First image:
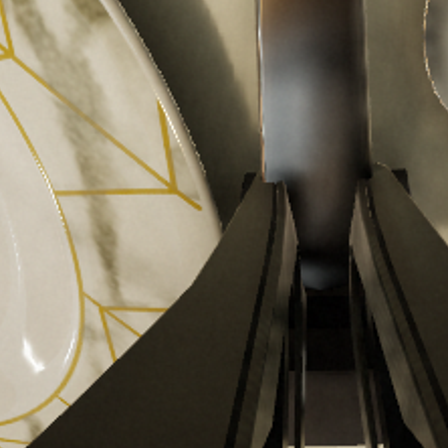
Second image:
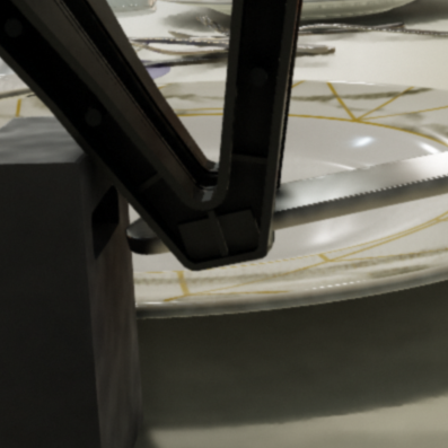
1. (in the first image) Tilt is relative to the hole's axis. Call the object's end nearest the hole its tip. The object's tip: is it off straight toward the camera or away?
Away, by 11°.
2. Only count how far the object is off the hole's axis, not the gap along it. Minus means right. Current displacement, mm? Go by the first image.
2 mm
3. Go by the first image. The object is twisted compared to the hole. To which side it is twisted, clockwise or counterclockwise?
Counterclockwise
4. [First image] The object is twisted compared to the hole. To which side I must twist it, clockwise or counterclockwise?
Clockwise
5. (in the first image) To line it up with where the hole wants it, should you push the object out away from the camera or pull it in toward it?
Pull in
